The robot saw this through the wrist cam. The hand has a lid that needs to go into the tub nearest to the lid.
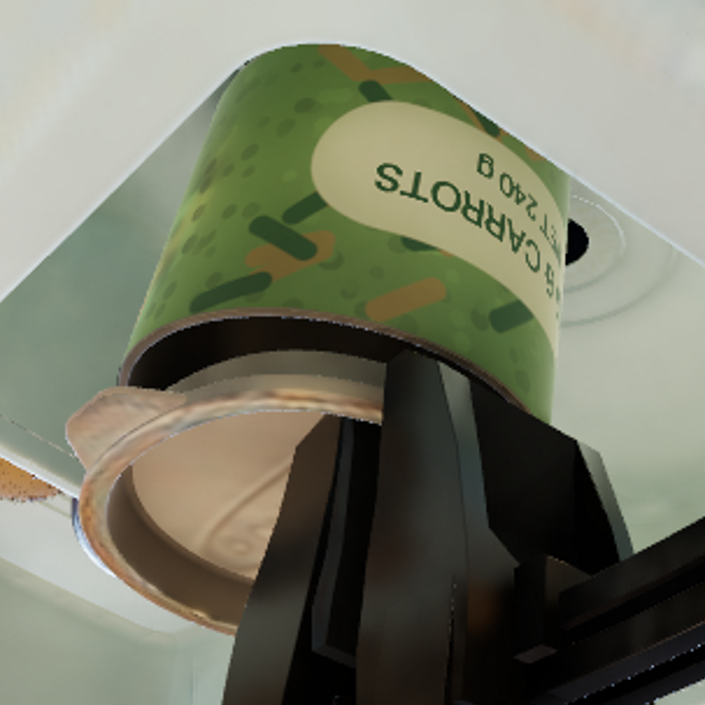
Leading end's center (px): (314, 484)
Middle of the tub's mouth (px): (327, 442)
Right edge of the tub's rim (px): (530, 483)
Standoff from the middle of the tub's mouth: 7 mm
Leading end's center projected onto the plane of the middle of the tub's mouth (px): (324, 442)
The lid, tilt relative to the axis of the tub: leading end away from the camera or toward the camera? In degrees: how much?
7° away
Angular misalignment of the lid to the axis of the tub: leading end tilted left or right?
Left
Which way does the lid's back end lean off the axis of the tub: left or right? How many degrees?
5° right
